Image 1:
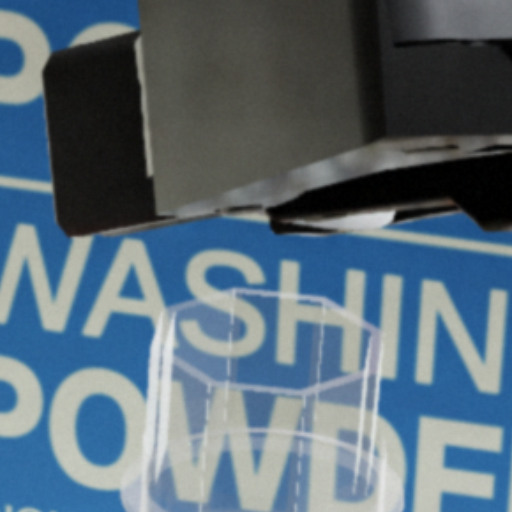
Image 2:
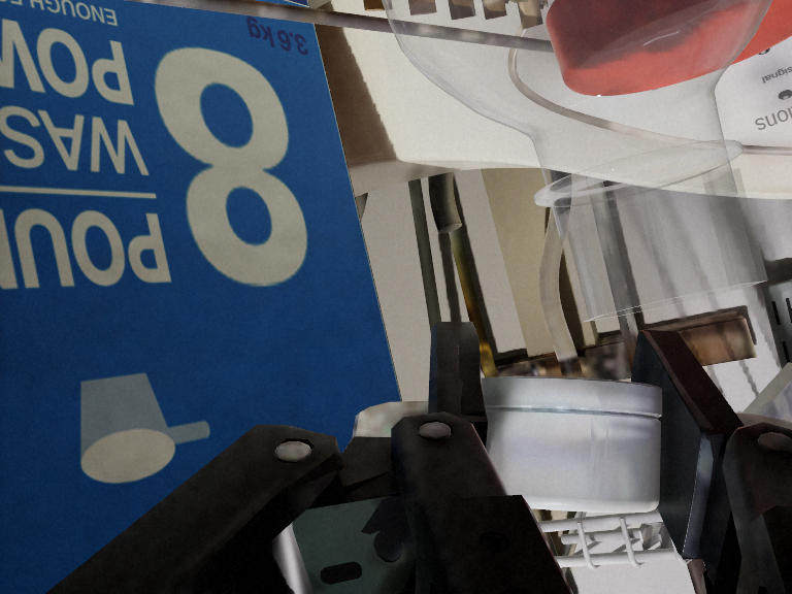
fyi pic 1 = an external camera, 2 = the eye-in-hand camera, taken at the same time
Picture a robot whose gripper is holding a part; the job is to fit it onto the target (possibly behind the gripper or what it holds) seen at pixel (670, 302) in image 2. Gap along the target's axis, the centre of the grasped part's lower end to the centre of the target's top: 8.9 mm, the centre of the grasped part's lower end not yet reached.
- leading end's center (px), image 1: [259, 176]
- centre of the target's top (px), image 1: [269, 339]
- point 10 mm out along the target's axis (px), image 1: [275, 257]
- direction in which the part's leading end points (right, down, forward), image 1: [-0.30, 0.91, 0.29]
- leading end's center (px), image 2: [564, 384]
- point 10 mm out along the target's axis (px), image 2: [687, 369]
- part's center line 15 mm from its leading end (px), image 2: [562, 478]
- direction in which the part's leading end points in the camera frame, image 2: [0.05, -0.99, 0.16]
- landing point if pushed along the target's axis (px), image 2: [552, 332]
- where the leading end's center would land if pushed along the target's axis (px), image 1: [255, 246]
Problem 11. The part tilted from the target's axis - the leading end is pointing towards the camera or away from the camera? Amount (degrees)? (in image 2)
away, 7 degrees
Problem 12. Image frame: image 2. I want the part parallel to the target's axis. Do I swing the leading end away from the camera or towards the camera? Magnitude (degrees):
towards, 7 degrees
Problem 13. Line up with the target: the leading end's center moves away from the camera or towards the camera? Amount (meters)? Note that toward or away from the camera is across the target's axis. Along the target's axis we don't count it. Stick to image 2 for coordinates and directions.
towards, 0.0152 m
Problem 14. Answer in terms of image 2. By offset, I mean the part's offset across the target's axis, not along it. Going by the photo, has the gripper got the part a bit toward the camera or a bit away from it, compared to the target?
A bit away from the camera, 15.2 mm.
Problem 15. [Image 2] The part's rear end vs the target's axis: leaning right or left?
left
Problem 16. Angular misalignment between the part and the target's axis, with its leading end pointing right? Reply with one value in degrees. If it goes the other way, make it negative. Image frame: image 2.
14
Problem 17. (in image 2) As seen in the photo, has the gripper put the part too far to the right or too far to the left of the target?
It has put it too far to the left.
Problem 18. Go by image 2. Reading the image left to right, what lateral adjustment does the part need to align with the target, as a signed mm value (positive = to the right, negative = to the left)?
+18.5 mm
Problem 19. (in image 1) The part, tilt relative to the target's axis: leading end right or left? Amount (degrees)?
left, 13 degrees
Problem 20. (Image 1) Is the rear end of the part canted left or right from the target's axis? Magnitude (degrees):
right, 13 degrees
